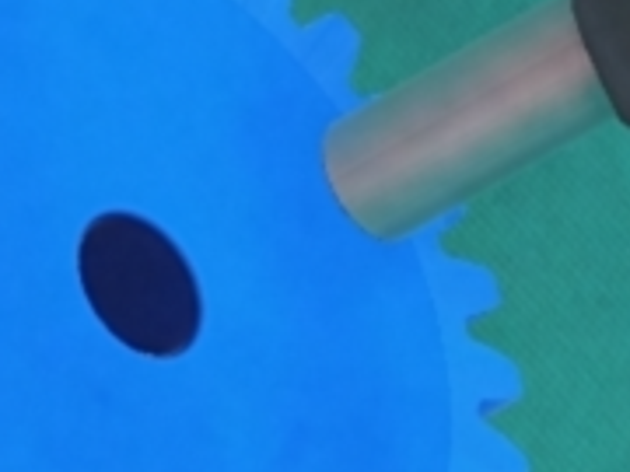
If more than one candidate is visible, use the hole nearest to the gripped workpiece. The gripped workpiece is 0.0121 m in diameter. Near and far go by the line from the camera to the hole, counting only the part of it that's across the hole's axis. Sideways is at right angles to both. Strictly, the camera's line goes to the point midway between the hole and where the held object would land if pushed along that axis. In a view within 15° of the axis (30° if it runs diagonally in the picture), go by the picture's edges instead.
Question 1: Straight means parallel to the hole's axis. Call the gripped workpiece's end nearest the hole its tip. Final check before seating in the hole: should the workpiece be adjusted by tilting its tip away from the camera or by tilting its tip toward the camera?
It should be adjusted by tilting its tip 8.6° away from the camera.
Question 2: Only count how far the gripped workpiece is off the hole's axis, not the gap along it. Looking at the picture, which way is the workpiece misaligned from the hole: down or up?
Down
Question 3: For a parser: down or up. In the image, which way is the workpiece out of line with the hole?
down
